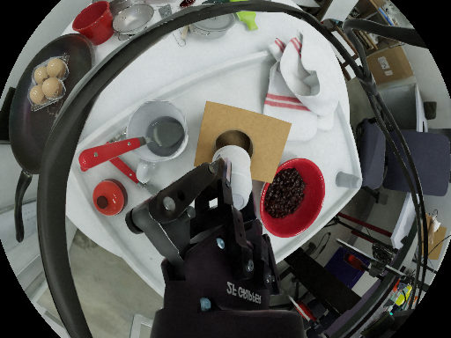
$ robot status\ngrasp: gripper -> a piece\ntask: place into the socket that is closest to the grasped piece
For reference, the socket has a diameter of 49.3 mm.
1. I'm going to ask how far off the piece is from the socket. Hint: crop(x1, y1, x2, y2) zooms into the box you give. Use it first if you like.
crop(190, 100, 300, 210)
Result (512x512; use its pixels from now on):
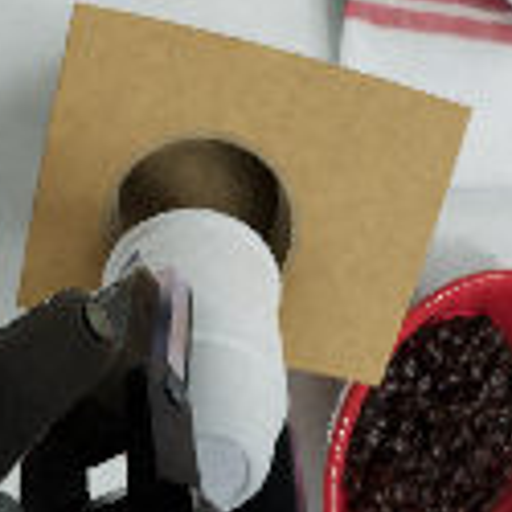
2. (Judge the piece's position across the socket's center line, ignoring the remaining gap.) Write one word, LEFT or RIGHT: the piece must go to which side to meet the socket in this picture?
RIGHT
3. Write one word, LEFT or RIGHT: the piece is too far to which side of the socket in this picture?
LEFT
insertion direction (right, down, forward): [0.02, -0.38, 0.93]
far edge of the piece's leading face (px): (195, 362)
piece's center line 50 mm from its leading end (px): (196, 403)
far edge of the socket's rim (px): (205, 314)
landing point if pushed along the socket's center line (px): (191, 279)
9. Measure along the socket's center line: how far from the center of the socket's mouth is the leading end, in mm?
Unclear at this size: probably 0 to 22 mm. A closer look would settle it.
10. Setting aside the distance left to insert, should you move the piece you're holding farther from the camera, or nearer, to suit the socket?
Nearer
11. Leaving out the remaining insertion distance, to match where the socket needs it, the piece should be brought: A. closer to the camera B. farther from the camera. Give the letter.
A
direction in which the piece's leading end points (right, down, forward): [0.01, -0.51, 0.86]
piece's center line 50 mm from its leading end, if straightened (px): (193, 373)
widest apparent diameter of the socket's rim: 183 px
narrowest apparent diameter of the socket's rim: 175 px
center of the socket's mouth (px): (201, 228)
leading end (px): (191, 289)
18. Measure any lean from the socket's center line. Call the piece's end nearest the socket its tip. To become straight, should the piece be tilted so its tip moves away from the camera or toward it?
It should be tilted so its tip moves away from the camera.
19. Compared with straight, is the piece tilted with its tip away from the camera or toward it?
It's tilted with its tip toward the camera.
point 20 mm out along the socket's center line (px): (203, 250)
